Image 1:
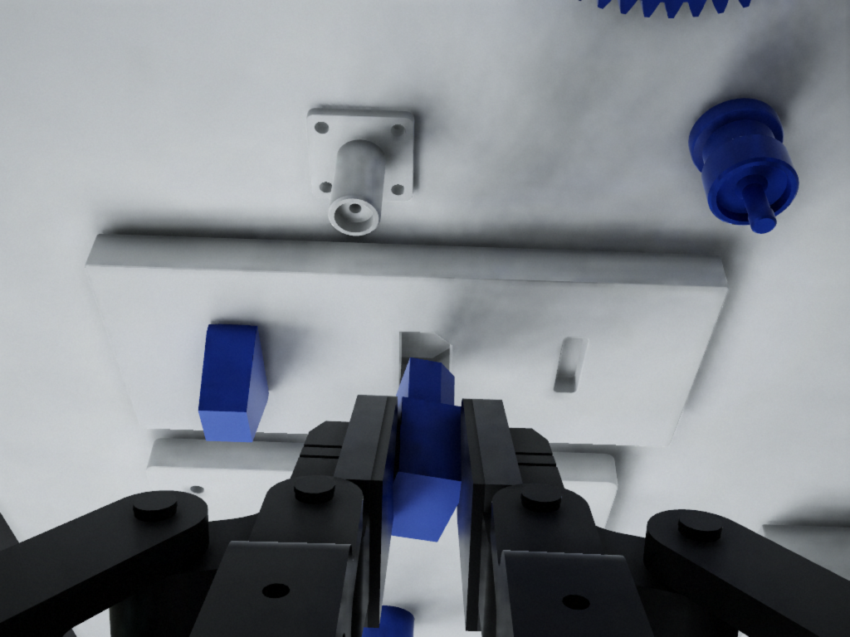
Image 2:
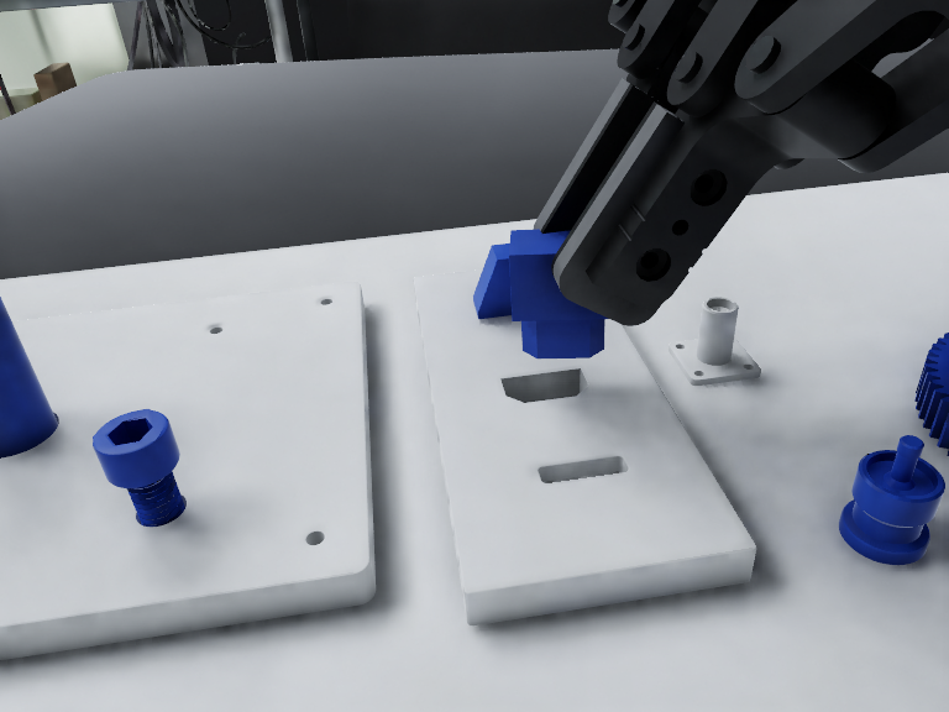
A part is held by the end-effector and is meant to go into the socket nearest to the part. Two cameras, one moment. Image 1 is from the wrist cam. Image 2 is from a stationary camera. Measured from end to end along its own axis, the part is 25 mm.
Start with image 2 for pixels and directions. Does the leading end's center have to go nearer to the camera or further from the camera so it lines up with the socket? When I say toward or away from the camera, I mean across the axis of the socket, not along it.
Nearer

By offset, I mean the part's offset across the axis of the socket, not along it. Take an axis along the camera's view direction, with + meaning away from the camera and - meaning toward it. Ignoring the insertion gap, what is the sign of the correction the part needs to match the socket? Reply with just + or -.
-
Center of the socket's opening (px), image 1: (425, 364)
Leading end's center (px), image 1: (423, 390)
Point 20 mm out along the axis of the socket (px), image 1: (422, 447)
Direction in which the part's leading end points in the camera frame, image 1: [0.03, -0.74, 0.67]
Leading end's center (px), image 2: (563, 346)
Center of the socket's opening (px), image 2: (545, 385)
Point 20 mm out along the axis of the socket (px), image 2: (544, 308)
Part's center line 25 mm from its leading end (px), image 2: (561, 242)
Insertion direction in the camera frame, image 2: [0.06, 0.84, 0.54]
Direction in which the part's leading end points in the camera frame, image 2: [0.07, 0.84, 0.54]
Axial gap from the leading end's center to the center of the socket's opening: 0.010 m
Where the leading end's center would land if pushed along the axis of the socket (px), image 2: (562, 383)
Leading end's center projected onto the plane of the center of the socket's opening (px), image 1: (424, 351)

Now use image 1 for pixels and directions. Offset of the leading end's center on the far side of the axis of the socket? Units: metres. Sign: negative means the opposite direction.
-0.004

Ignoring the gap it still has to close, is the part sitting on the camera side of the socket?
Yes
